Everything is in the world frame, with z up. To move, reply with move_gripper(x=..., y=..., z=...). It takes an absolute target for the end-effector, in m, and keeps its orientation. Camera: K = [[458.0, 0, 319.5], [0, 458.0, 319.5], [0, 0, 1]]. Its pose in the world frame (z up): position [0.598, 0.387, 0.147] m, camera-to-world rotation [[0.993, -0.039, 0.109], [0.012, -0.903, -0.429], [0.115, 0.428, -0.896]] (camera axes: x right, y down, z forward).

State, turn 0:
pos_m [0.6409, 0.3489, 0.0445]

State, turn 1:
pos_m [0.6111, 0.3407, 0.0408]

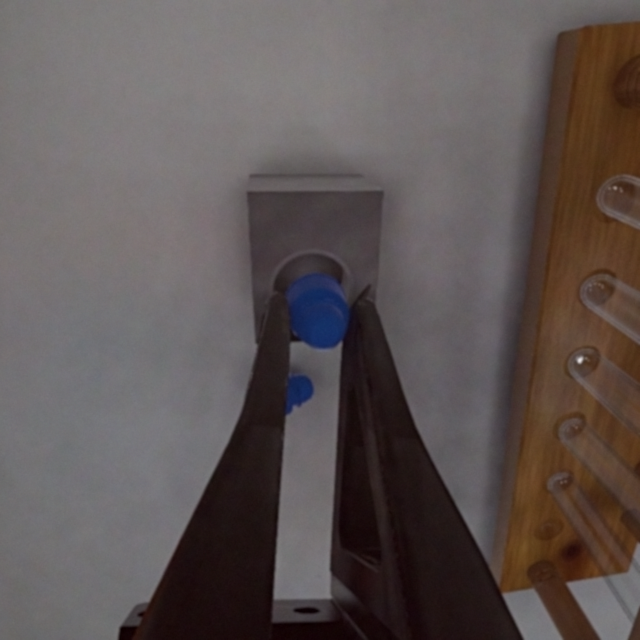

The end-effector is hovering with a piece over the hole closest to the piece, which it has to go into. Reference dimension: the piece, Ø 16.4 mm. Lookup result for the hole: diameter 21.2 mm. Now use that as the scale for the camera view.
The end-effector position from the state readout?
[0.6111, 0.3407, 0.0408]
